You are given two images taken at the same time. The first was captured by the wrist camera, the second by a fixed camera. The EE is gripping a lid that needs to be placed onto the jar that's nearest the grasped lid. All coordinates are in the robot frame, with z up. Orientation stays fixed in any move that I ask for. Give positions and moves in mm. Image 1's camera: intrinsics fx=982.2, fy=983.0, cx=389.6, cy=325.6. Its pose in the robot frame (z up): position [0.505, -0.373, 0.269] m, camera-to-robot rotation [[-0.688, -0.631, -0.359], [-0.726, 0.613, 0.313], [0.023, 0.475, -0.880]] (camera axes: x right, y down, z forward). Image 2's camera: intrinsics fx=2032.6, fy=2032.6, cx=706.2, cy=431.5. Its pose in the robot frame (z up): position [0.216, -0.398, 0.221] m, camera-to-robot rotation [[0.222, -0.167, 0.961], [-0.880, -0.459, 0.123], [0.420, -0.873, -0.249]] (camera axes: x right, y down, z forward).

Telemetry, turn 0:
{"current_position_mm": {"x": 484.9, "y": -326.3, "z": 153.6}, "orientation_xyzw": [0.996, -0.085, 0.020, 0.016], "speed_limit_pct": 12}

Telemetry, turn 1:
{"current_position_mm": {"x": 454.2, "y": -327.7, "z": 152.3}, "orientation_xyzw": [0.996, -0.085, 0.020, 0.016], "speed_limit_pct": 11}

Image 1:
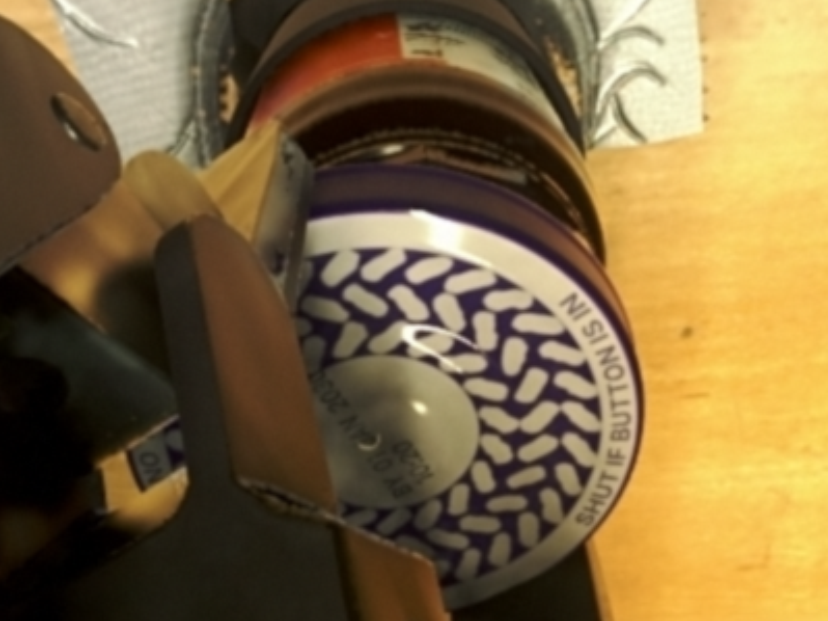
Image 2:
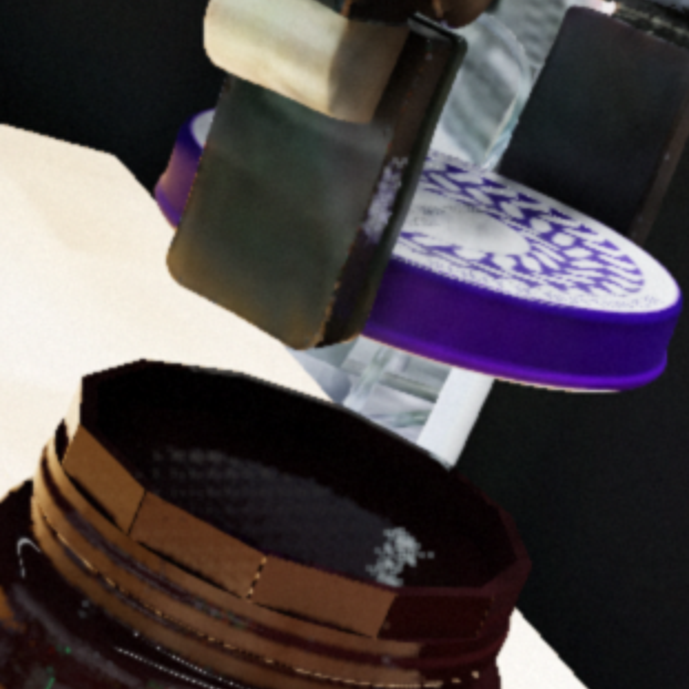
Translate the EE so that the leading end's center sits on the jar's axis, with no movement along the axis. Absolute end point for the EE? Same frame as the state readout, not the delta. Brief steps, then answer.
Now at {"x": 454.2, "y": -327.7, "z": 152.3}
Move by {"x": -8.8, "y": -0.2, "z": 0.0}
x: 454.2 - 8.8 = 445.4
y: -327.7 - 0.2 = -327.9
z: 152.3 + 0.0 = 152.3
=> {"x": 445.4, "y": -327.9, "z": 152.3}
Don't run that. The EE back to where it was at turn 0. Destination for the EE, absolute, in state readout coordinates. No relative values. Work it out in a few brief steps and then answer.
Now at {"x": 454.2, "y": -327.7, "z": 152.3}
Move by {"x": 30.7, "y": 1.4, "z": 1.3}
x: 454.2 + 30.7 = 484.9
y: -327.7 + 1.4 = -326.3
z: 152.3 + 1.3 = 153.6
=> {"x": 484.9, "y": -326.3, "z": 153.6}
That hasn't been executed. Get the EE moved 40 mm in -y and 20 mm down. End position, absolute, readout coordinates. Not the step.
{"x": 454.2, "y": -367.7, "z": 132.3}
